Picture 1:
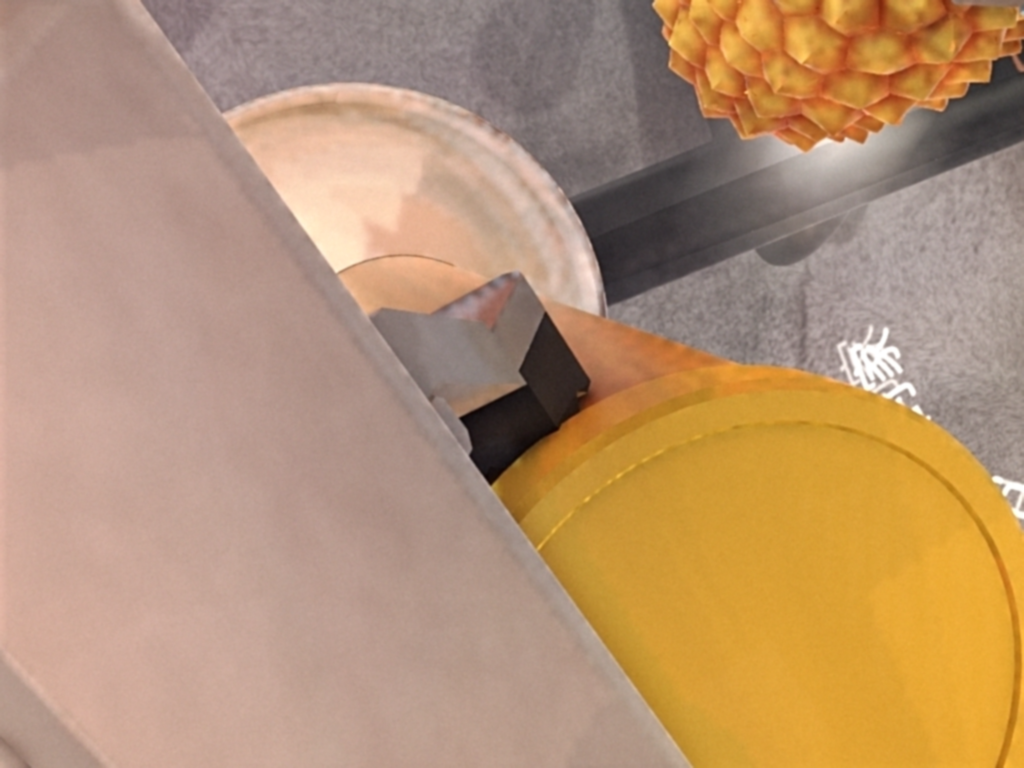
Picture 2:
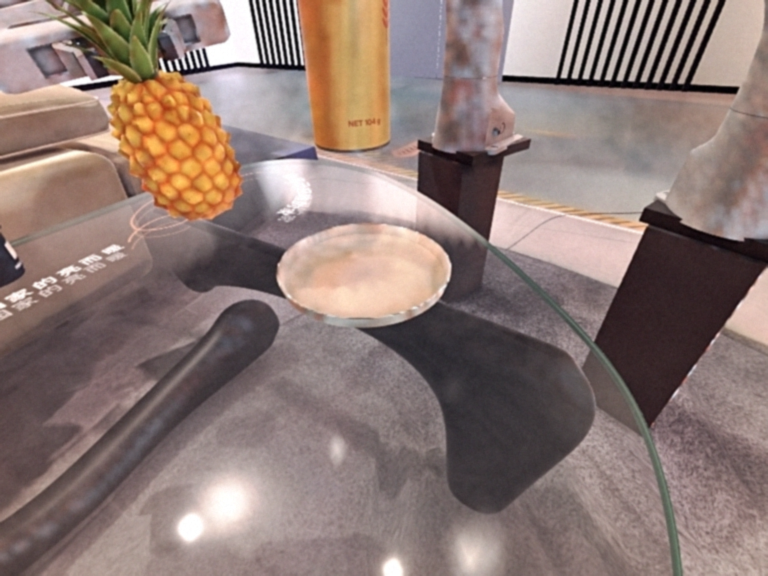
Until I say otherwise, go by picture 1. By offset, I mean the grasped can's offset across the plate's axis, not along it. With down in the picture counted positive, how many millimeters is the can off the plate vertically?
-11.0 mm

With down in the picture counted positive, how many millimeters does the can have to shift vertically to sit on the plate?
11.0 mm

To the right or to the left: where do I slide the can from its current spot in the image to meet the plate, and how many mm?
To the right, 8.9 mm

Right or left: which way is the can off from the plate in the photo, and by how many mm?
Left, 8.9 mm

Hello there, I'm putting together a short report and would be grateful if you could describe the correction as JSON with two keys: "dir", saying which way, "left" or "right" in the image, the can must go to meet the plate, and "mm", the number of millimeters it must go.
{"dir": "right", "mm": 8.9}
